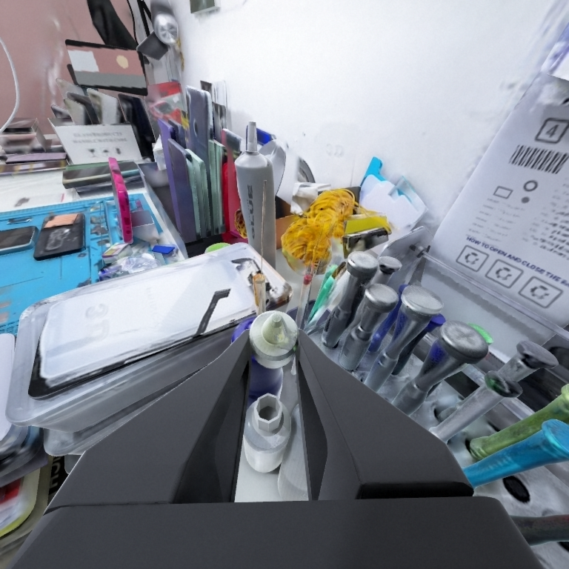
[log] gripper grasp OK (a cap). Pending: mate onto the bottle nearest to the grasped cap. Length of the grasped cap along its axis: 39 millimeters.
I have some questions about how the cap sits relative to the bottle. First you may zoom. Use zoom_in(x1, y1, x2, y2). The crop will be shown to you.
zoom_in(130, 230, 380, 480)
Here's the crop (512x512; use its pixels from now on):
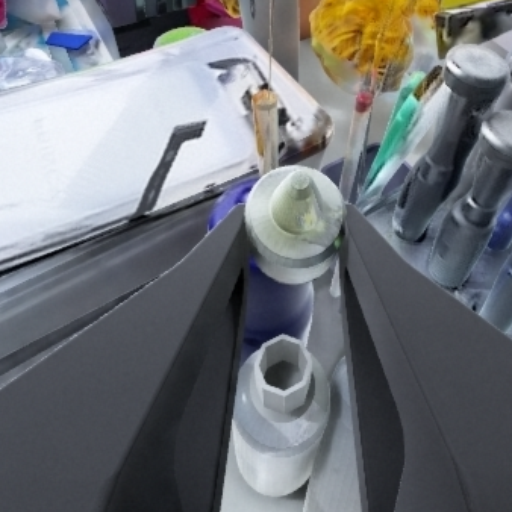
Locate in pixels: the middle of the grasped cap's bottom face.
[292, 238]
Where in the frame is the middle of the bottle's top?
[283, 363]
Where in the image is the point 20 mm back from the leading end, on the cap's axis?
[294, 212]
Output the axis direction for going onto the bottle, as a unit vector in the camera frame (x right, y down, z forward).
[-0.05, 0.73, 0.68]
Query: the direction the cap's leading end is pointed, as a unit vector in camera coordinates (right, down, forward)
[-0.06, 0.51, 0.86]
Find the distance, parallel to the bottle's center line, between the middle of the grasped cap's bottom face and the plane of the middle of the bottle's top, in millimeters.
54.5 mm
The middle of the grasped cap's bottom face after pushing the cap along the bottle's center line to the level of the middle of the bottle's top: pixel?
[290, 330]
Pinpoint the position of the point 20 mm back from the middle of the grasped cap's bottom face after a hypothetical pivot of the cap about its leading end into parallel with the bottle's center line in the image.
[294, 189]
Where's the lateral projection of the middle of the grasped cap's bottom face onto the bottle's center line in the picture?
[283, 276]
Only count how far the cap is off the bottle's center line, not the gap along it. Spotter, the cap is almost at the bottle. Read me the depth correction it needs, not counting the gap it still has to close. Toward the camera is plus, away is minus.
+10.3 mm
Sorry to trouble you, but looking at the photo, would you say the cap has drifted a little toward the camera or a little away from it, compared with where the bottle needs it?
away
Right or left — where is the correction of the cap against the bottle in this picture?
Left
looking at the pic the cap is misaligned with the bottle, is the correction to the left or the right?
to the left
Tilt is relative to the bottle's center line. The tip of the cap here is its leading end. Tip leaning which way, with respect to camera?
Away from the camera.
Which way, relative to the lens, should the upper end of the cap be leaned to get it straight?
Away from the lens
